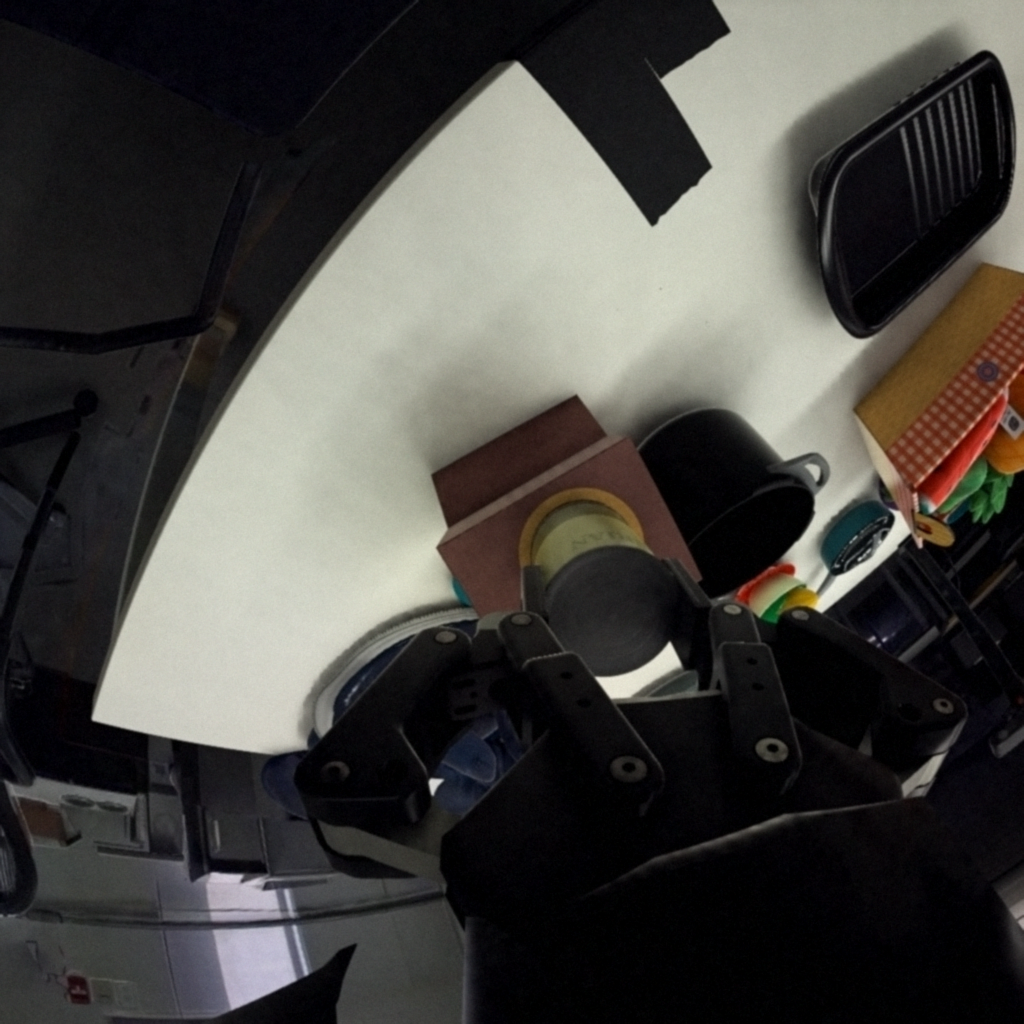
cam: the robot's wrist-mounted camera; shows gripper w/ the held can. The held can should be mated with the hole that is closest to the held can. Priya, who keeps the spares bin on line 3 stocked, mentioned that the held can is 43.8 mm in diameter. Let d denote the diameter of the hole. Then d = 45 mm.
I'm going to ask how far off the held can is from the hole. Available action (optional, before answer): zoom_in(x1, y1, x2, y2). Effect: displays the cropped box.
zoom_in(450, 450, 670, 670)
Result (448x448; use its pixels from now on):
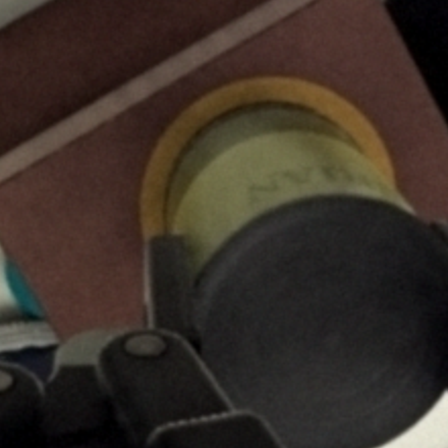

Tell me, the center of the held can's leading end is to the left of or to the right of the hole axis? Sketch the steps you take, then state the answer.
Leading end at [271, 210], hole at [270, 206]
Gap along the axis ≈ 9.3 mm
Pushed straight in, it lands at [265, 200]
Its miss has a component of 5.4 px left
Scale that way ≈ 4.69 px/mm
Offset = 5.4 / 4.69 = 1.2 mm
Answer: Left

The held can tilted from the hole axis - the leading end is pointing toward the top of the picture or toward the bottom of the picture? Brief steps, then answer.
Leading end at [271, 210]
50 mm back along its center line: [316, 308]
If it were straight, that would be at [317, 280]
The difference has a component of 28.2 px toward the bottom of the picture
At about 6.09 px/mm, that's 28.2 / 6.09 = 4.6 mm
Its rear end leans asin(4.6 / 50) = 5° that way, so its leading end points toward the top of the picture
Answer: Up

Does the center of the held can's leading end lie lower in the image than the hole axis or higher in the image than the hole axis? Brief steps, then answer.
Leading end at [271, 210], hole at [270, 206]
Gap along the axis ≈ 9.3 mm
Pushed straight in, it lands at [265, 200]
Its miss has a component of 6.6 px toward the top of the picture
Scale that way ≈ 4.64 px/mm
Offset = 6.6 / 4.64 = 1.4 mm
Answer: Higher
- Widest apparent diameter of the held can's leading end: 216 px
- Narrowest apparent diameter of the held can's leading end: 202 px
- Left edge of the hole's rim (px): [163, 207]
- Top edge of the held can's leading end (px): [275, 103]
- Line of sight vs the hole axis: 15°
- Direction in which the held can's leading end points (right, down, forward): [-0.01, -0.23, 0.97]
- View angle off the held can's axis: 20°
